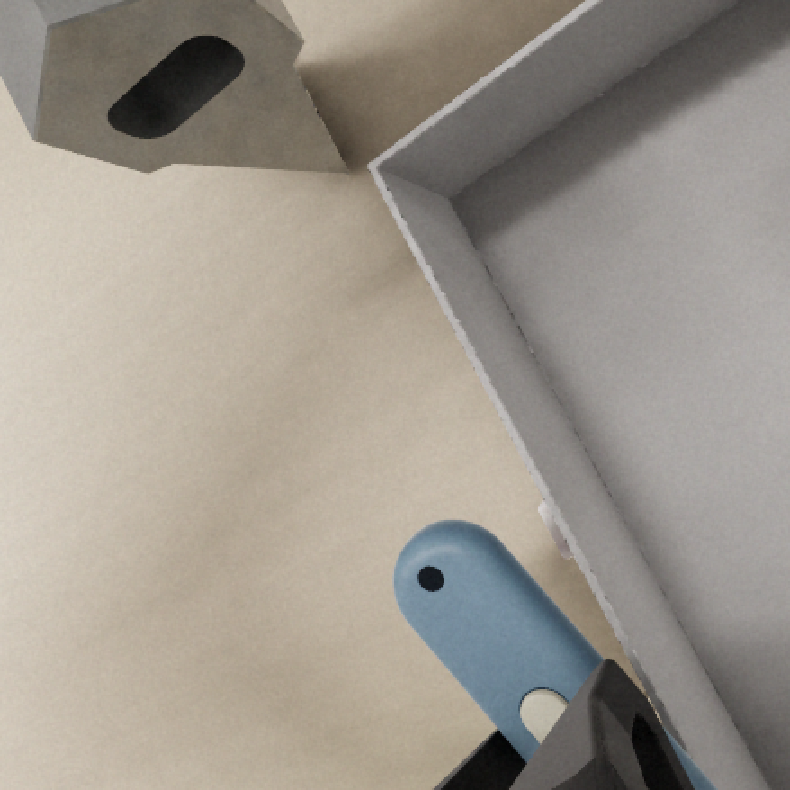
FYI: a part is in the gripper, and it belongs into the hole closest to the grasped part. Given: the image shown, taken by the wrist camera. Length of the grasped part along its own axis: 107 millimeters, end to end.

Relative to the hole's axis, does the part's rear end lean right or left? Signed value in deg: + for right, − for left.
12
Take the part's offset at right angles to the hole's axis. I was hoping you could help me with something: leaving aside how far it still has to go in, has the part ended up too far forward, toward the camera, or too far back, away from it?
back
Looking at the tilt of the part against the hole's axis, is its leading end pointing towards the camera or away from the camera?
Towards
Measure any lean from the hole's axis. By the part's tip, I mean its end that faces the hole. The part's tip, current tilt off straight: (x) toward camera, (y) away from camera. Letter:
x
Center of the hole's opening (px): [177, 90]
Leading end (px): [414, 535]
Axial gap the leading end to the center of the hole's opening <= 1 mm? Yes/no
No
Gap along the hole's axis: 121.2 mm
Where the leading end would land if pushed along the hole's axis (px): [193, 120]
